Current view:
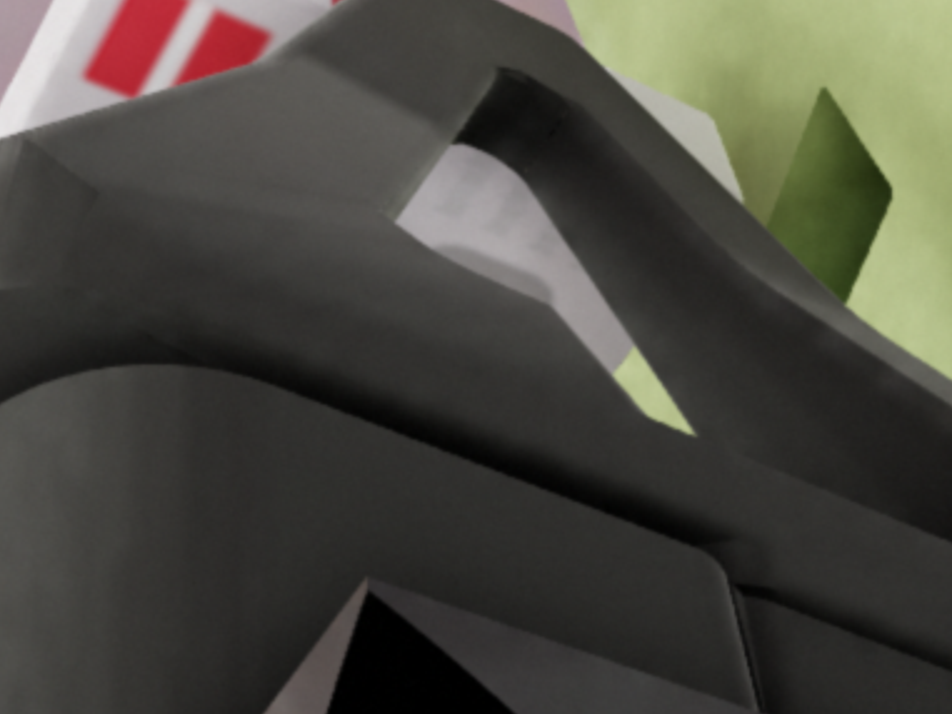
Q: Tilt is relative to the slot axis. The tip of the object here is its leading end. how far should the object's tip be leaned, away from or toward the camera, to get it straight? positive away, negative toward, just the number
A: -4.9°

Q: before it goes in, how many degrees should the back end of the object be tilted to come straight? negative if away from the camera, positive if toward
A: -4.9°

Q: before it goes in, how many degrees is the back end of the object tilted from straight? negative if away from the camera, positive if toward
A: +4.9°

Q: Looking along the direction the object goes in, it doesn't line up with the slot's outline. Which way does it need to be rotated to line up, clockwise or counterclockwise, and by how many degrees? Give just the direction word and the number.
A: clockwise 2.0

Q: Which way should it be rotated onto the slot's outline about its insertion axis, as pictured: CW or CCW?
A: CW

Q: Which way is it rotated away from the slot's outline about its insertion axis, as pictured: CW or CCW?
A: CCW

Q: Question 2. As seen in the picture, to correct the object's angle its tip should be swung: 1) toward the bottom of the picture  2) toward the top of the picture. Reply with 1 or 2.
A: 2
